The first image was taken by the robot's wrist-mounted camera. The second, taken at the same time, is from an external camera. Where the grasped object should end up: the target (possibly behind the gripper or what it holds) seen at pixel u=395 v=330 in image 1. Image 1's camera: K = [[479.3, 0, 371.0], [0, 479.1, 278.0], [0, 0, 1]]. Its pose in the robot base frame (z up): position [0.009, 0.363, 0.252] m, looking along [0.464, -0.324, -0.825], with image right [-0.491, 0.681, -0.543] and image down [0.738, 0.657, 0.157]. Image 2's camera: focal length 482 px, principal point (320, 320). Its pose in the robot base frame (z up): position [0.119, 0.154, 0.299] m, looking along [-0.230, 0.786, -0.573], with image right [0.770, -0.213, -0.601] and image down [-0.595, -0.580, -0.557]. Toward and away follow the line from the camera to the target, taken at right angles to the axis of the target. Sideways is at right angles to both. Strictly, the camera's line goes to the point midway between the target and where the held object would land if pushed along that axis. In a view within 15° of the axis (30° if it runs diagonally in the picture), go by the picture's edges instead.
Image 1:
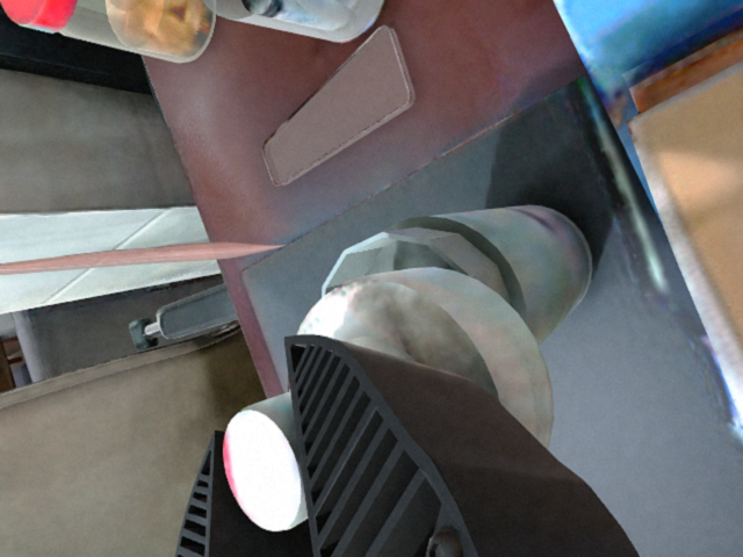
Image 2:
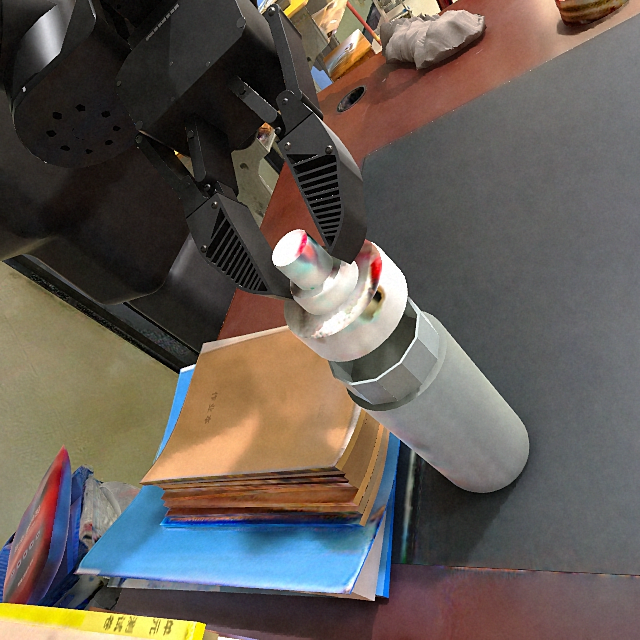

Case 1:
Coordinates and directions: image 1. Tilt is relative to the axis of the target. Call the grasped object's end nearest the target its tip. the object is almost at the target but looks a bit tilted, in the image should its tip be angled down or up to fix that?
its tip should be angled up.
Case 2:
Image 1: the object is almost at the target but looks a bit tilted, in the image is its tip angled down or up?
its tip is angled down.
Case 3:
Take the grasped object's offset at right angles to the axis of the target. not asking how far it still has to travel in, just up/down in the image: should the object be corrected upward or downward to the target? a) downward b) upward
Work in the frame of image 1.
b
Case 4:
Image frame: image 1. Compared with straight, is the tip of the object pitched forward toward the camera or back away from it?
The tip is pitched forward toward the camera.
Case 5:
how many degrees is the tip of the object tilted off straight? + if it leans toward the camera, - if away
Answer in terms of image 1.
+1.6°
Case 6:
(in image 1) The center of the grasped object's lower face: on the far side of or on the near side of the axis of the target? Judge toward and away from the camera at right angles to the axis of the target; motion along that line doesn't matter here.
near side
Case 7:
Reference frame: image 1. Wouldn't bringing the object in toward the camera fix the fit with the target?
No
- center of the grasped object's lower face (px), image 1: (431, 387)
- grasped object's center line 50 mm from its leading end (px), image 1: (282, 458)
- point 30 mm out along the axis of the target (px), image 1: (329, 362)
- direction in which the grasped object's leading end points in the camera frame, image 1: [0.62, -0.07, 0.78]
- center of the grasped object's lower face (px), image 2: (354, 308)
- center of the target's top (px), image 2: (371, 336)
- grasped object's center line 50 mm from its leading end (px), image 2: (296, 254)
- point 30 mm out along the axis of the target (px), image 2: (336, 302)
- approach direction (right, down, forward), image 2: [0.60, 0.56, 0.57]
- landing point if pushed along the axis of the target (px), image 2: (361, 315)
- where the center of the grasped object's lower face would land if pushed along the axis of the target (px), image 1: (442, 378)
